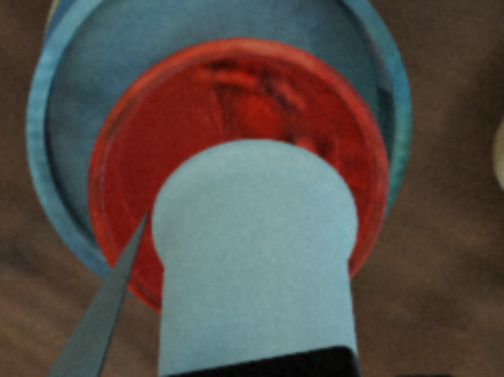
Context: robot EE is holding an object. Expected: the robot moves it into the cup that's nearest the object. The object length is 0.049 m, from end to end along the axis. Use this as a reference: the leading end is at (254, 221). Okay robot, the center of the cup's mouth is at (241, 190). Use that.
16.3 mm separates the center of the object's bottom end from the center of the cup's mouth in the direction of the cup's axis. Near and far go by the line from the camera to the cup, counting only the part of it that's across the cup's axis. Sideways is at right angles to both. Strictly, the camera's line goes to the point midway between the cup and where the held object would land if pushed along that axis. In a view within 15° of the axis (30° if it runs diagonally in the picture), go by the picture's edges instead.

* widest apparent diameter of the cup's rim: 276 px
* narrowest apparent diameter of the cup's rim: 262 px
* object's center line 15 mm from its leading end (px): (256, 291)
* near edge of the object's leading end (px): (212, 144)
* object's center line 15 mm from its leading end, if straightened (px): (269, 254)
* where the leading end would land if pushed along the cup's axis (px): (240, 190)
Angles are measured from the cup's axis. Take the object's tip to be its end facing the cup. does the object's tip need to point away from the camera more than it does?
yes
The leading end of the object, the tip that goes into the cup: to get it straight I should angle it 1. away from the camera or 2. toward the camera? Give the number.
1
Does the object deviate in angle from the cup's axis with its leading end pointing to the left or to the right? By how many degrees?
14° right
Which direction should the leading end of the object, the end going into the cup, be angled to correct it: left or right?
left
